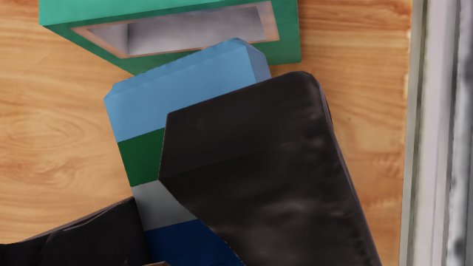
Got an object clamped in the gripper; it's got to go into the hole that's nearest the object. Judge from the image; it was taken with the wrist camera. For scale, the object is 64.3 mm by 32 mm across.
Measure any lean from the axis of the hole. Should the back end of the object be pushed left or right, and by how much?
Left, 15°
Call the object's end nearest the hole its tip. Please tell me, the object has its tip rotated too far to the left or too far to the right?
Too far to the left.
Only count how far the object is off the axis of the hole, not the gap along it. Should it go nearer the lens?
Yes
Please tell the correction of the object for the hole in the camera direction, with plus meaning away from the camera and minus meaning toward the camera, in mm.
-3.7 mm
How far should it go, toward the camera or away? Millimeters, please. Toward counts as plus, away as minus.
+3.7 mm
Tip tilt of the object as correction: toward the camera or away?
As correction, the tip should be tilted 5° away from the camera.
